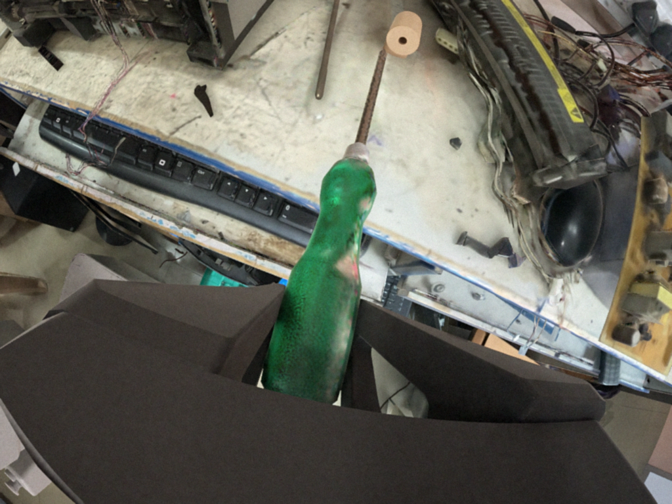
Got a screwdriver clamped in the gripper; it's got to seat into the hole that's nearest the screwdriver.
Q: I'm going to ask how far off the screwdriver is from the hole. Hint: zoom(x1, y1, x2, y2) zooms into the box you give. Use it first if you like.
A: zoom(340, 0, 440, 100)
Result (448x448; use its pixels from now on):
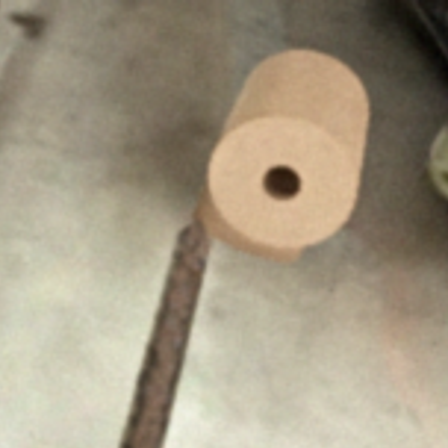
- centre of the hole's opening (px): [281, 183]
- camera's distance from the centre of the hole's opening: 22.2 cm
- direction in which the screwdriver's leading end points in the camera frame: [0.21, -0.89, 0.41]
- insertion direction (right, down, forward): [0.26, -0.83, 0.50]
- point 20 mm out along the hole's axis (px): [268, 227]
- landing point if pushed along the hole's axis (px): [216, 181]
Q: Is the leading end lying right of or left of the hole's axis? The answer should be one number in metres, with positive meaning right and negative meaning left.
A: -0.0091
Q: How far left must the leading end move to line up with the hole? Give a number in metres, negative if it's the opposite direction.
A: -0.0091
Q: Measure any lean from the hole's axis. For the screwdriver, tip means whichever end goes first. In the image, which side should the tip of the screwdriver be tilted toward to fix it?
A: Right
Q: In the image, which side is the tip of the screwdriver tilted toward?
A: Left
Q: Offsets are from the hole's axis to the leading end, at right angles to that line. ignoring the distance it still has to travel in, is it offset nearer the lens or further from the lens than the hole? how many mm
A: further from the lens, 3.4 mm
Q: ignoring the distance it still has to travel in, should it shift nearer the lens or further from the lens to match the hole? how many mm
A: nearer the lens, 3.4 mm
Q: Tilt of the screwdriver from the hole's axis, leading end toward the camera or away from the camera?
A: toward
